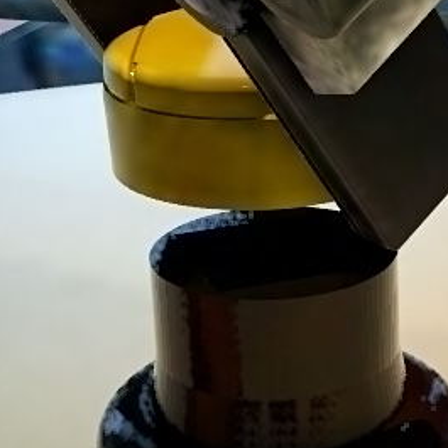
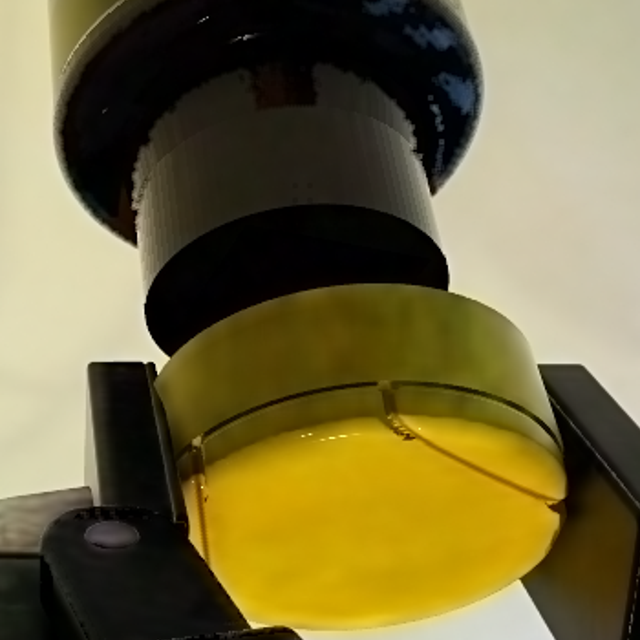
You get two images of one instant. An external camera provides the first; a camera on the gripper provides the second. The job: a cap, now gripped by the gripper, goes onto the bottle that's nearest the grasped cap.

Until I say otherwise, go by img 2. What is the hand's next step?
Move the cap 2.7 mm left and 2.1 mm toward the camera. Then push it straight on.
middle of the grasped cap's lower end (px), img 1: [263, 155]
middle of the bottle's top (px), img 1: [273, 249]
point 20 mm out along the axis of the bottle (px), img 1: [266, 101]
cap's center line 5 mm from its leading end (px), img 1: [262, 118]
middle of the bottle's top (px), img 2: [295, 301]
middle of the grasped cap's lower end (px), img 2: [338, 400]
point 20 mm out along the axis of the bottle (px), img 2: [322, 463]
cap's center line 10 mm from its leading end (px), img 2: [352, 484]
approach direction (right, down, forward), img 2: [-0.02, -0.81, 0.59]
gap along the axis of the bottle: 11.8 mm
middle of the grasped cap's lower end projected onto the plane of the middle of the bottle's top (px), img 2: [322, 309]
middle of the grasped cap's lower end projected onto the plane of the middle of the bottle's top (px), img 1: [267, 240]
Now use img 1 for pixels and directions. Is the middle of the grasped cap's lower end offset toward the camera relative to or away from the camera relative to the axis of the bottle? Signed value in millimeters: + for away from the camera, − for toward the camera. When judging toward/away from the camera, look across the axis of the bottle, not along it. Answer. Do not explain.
+3.4
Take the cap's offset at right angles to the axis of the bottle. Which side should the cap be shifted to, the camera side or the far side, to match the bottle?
The camera side, 3.4 mm.
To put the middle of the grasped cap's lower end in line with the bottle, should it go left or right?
right
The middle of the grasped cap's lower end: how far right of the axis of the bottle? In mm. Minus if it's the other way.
-0.6
